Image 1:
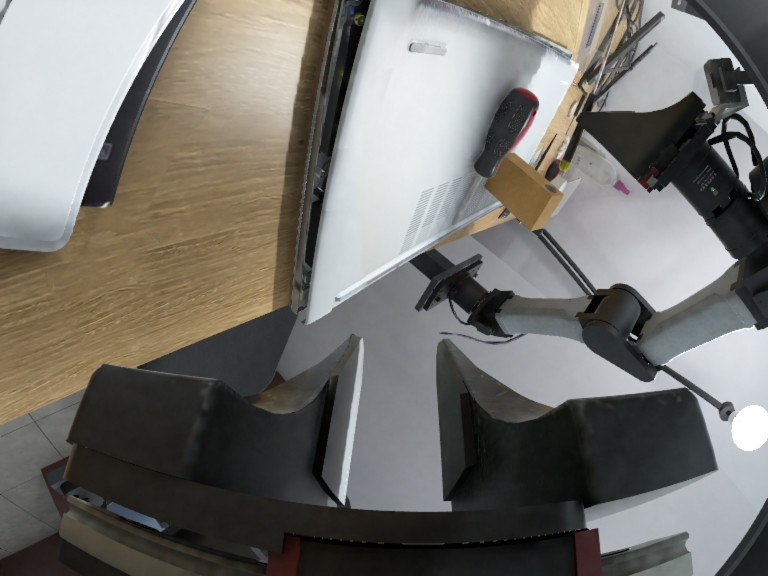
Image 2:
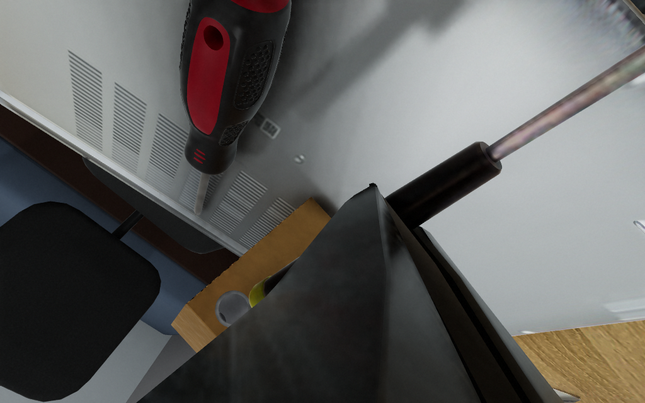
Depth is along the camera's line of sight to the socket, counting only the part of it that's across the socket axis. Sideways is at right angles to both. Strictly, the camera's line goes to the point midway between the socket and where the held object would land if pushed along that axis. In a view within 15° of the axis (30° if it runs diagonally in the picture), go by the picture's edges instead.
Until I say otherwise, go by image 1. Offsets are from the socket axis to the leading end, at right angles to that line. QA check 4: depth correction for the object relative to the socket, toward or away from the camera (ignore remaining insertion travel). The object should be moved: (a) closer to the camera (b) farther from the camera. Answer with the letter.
a

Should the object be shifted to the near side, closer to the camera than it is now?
Yes

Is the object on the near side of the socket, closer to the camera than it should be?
No

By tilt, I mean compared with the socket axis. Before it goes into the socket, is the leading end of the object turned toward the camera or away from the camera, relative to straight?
toward

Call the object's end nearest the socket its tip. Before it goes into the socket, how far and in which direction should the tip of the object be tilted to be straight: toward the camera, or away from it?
6° away from the camera

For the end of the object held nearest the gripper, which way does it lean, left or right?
left

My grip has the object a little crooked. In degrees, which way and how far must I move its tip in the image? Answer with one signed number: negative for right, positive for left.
7°

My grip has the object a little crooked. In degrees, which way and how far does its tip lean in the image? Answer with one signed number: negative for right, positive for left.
-7°
